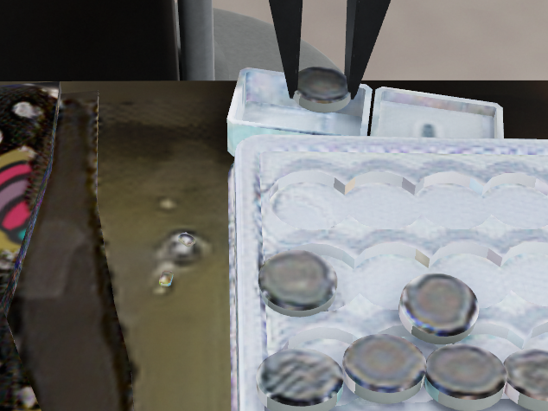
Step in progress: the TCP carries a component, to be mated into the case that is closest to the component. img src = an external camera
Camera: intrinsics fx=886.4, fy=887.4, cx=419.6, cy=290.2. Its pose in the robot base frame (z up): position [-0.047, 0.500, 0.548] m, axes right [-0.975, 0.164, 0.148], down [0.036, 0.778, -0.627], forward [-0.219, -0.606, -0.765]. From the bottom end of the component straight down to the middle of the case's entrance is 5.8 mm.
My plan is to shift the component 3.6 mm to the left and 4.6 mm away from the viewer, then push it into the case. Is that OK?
Yes. It's already straight, so go ahead.
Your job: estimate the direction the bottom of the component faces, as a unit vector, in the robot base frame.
[0.00, 0.03, -1.00]
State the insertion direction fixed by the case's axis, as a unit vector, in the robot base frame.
[0.00, 0.00, -1.00]
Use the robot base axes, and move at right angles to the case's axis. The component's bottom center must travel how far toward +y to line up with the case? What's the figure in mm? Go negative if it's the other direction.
-5.0
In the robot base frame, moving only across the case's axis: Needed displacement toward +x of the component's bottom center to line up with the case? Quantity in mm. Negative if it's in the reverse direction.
2.9
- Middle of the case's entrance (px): (302, 103)
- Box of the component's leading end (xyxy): [291, 78, 350, 115]
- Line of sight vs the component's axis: 53°
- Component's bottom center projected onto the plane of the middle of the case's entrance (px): (319, 120)
